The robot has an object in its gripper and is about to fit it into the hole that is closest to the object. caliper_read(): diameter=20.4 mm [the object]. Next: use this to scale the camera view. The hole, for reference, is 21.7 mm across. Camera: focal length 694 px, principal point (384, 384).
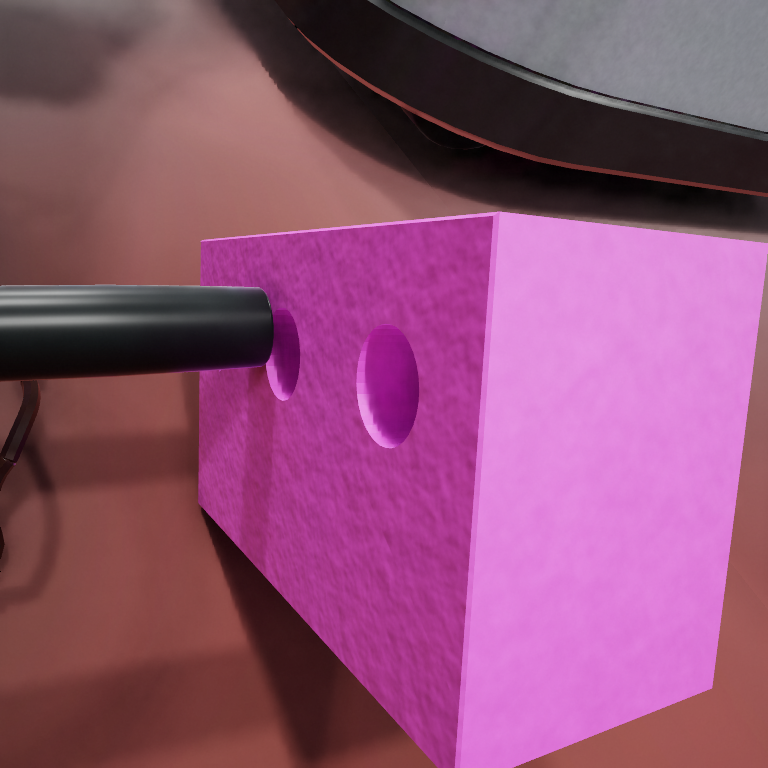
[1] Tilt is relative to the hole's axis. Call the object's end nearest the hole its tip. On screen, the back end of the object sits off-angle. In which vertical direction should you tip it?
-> Up
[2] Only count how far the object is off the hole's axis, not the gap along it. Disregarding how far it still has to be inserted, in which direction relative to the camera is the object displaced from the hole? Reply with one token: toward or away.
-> away
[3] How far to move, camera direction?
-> 11.2 mm toward the camera.
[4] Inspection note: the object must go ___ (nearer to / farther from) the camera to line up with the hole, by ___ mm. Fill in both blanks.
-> Nearer to, 11.2 mm
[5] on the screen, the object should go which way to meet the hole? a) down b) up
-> a
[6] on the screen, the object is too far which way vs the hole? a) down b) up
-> b
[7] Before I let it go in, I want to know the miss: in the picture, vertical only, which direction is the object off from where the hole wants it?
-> Up
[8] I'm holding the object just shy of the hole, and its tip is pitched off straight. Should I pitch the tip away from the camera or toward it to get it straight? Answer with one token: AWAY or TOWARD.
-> AWAY
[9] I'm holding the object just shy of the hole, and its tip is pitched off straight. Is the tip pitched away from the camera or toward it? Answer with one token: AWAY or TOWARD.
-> TOWARD
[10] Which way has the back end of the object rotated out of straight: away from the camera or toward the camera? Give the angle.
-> Away from the camera, 3°
